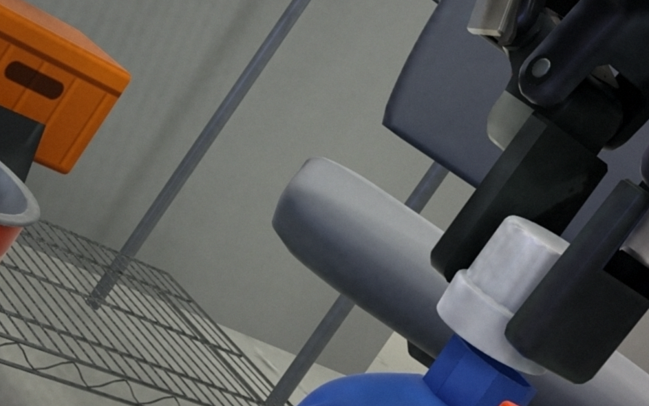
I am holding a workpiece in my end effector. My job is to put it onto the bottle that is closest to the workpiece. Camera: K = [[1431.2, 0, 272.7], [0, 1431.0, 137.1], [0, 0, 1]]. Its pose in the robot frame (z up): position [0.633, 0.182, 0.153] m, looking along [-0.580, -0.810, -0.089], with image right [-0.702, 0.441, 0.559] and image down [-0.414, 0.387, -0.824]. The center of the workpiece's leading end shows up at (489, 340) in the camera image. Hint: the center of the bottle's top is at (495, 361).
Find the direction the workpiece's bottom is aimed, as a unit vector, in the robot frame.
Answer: [-0.13, -0.04, -0.99]
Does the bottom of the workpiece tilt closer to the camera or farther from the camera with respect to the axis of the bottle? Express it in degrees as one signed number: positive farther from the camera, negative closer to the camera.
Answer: 7
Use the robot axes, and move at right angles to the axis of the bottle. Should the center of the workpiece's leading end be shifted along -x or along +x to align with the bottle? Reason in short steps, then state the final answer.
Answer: Move right ≈ 3.4 mm, along [-0.67, 0.74, 0.00]
Move farther from the camera ≈ 0.8 mm, along [-0.74, -0.67, 0.00]
x: 3.4 × -0.67 + 0.8 × -0.74 = -2.9 mm
Final answer: -x
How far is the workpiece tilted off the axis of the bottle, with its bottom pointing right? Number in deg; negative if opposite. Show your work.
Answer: Bottom at (489, 340)
20 mm back along its center line: (542, 254)
If it were straight, that would be at (548, 257)
The difference has a component of 6.2 px left
At about 5.24 px/mm, that's 6.2 / 5.24 = 1.2 mm
Its upper end leans asin(1.2 / 20) = 3° that way, so its bottom points right
Final answer: 3
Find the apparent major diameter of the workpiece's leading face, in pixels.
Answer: 128
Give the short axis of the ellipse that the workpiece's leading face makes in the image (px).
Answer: 30
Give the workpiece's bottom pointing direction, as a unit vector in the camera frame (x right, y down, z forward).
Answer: [-0.48, 0.86, 0.19]
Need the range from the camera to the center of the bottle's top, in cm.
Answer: 28.9 cm
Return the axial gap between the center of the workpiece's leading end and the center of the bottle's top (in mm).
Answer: 2.9
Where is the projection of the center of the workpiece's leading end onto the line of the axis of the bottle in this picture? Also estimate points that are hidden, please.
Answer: (504, 349)
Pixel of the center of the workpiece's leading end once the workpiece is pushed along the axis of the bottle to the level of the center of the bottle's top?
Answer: (481, 351)
